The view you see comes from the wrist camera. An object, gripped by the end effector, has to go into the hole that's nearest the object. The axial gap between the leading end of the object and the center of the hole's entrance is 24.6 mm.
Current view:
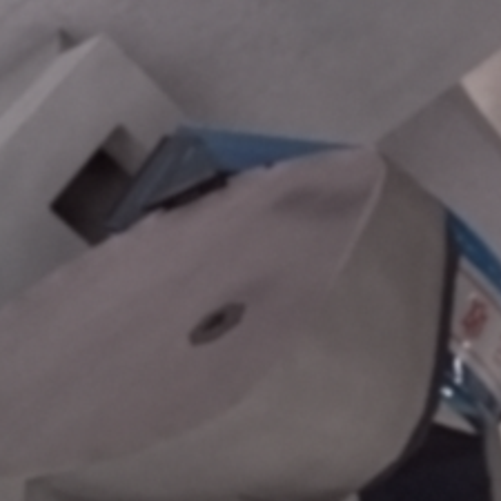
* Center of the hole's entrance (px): (171, 245)
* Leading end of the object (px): (226, 255)
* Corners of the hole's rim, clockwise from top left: (119, 121), (280, 275), (222, 356), (46, 207)
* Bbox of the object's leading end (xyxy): [100, 133, 330, 359]
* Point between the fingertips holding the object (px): (347, 282)
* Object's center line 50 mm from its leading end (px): (438, 310)
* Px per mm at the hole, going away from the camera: 4.4
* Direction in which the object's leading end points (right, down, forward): [-0.60, 0.04, 0.80]
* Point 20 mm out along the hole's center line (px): (215, 256)
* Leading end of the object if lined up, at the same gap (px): (227, 259)
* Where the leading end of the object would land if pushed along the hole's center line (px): (170, 242)

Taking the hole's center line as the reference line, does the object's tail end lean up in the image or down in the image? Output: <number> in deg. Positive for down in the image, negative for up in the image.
+1

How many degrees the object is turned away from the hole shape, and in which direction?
4° counterclockwise

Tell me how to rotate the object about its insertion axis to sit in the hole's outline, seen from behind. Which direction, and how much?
Clockwise, 4 degrees

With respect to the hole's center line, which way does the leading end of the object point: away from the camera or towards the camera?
Towards
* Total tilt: 4°
